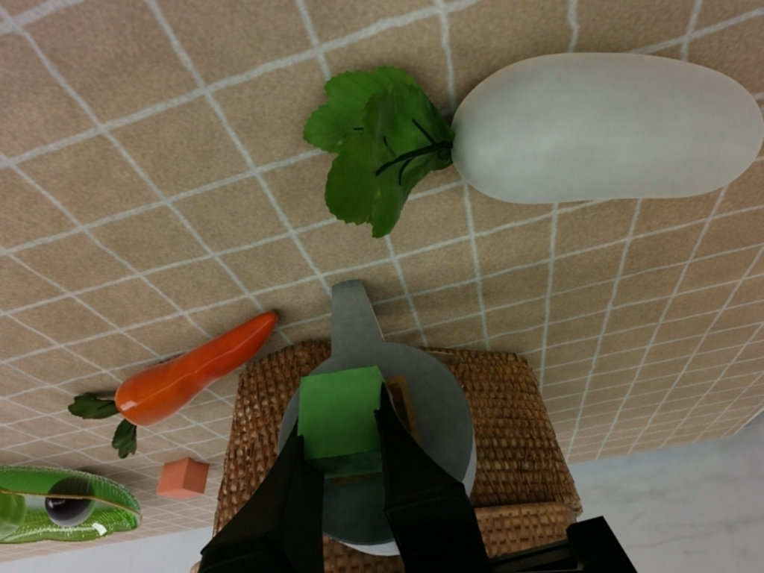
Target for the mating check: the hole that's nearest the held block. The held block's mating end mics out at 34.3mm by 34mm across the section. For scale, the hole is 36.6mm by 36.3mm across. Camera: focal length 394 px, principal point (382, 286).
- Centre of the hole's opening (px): (370, 426)
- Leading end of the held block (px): (360, 435)
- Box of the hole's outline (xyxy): [330, 381, 417, 477]
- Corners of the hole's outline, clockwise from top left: (330, 401), (399, 381), (417, 456), (338, 477)
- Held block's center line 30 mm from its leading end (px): (341, 413)
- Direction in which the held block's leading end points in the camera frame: [0.21, 0.60, 0.78]
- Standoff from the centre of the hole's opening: 1 mm
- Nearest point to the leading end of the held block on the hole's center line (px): (370, 426)
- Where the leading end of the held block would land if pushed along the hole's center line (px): (360, 436)
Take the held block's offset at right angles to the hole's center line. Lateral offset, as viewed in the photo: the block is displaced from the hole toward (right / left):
Left
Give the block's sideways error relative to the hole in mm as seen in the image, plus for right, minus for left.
-5 mm
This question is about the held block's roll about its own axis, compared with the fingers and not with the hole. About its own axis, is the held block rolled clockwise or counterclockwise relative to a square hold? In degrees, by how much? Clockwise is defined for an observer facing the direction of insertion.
Clockwise, 7 deg
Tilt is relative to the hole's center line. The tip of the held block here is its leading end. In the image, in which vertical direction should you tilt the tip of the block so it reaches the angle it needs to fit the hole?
Down
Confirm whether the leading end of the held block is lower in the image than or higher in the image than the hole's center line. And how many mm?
Lower, 4 mm
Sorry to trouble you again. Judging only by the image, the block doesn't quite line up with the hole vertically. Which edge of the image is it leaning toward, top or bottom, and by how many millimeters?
Bottom, 4 mm
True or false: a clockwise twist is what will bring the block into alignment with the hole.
False
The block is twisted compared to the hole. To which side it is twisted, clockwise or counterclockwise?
Clockwise
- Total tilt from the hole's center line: 2 deg
